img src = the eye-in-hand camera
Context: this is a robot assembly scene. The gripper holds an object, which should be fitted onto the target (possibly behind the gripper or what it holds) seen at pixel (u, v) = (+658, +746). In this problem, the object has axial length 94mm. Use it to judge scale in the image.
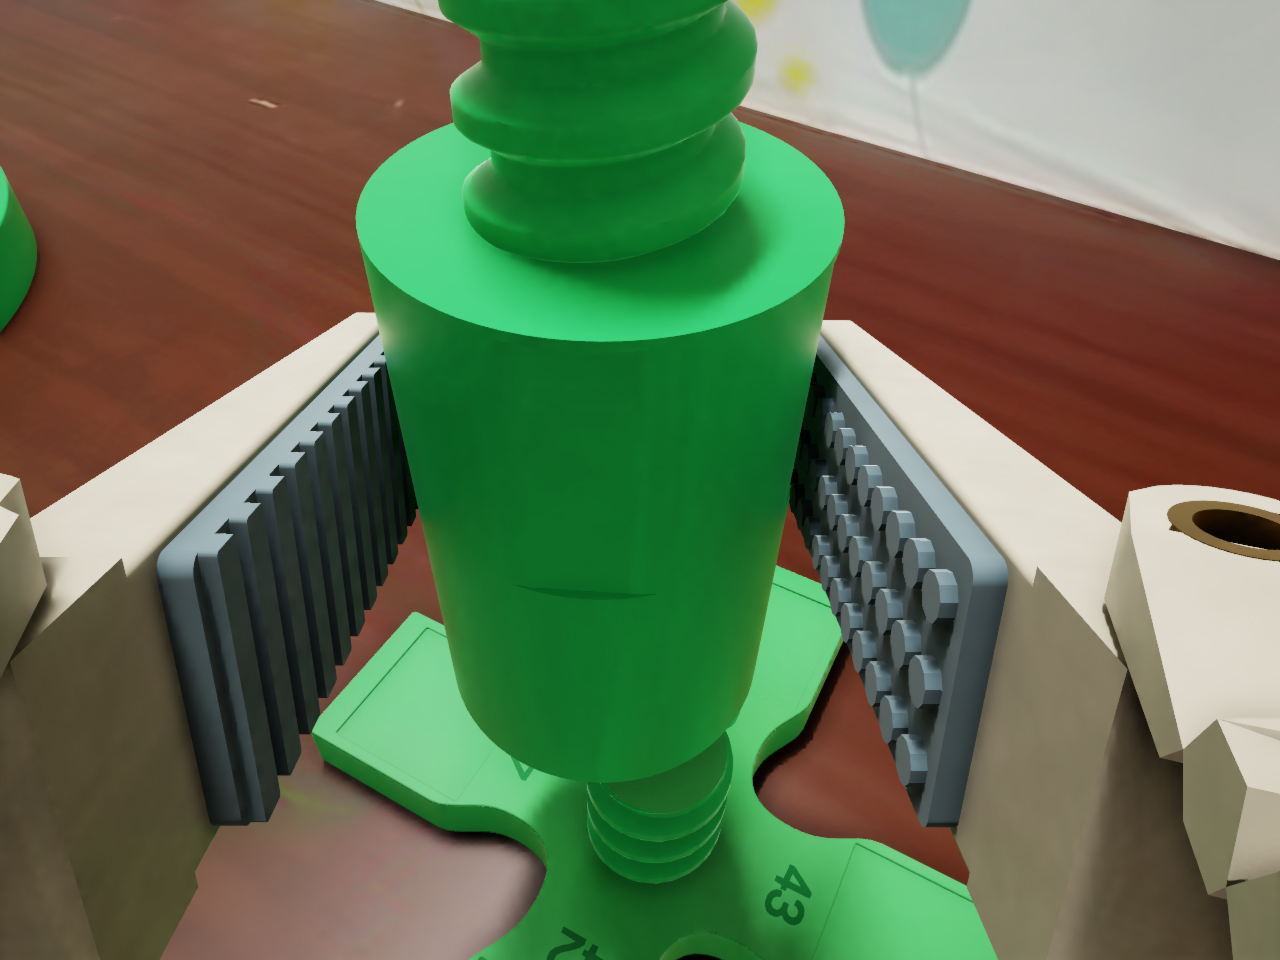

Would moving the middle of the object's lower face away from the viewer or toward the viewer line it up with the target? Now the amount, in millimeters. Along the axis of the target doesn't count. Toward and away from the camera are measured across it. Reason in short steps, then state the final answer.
Bottom at (605,641), target at (658,746)
Gap along the axis ≈ 24.5 mm
Pushed straight on, it lands at (605,730)
Its miss has a component of 13.9 px away from the viewer
Scale that way ≈ 5.75 px/mm
Offset = 13.9 / 5.75 = 2.4 mm
=> 2.4 mm toward
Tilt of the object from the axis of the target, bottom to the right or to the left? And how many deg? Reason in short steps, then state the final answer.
Bottom at (605,641)
50 mm back along its center line: (603,353)
If it were straight, that would be at (606,354)
The difference has a component of 2.9 px to the left
At about 9.91 px/mm, that's 2.9 / 9.91 = 0.3 mm
Its top leans asin(0.3 / 50) = 0° that way
=> 0 degrees
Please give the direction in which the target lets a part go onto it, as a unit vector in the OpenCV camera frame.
[-0.03, 0.71, 0.71]
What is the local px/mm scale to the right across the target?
6.4
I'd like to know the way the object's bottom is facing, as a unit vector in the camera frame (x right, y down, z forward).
[-0.02, 0.71, 0.71]
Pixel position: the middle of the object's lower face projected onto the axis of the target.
(666,658)
